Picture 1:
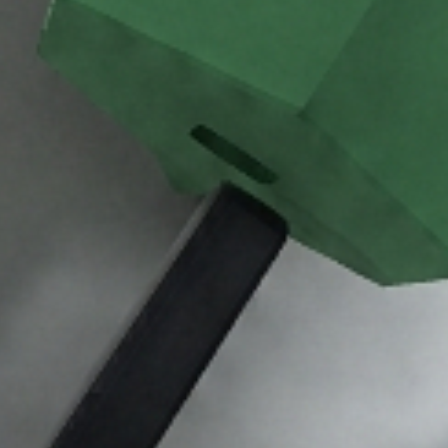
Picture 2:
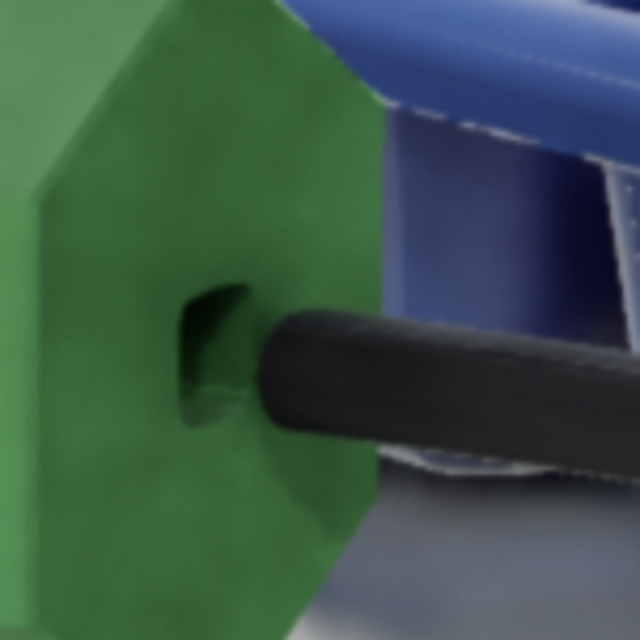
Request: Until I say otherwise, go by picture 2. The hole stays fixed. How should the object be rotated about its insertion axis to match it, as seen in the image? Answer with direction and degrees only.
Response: counterclockwise 6 degrees

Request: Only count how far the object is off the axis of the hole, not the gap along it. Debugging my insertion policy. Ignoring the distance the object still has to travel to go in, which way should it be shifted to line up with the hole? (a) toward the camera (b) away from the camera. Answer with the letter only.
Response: a

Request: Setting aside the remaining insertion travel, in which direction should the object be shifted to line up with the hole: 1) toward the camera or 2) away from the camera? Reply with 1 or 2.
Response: 1

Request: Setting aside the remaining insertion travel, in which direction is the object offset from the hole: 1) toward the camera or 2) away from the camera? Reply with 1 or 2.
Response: 2

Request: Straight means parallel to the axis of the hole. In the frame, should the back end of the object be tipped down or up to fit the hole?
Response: up

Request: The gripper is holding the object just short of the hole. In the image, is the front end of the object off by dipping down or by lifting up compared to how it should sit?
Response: up

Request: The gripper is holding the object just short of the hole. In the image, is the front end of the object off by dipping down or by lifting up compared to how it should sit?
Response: up
